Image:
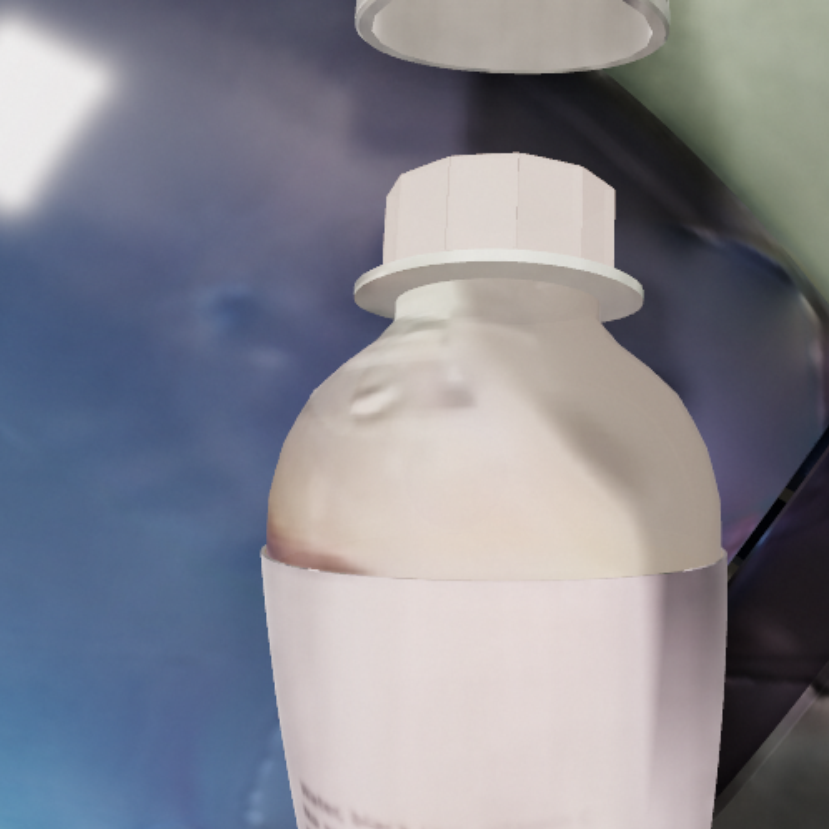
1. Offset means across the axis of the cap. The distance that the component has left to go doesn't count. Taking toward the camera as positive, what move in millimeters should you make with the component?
14.2 mm

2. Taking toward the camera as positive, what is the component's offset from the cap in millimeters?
-14.2 mm

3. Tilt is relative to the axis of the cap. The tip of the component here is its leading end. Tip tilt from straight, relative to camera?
15° away from the camera.
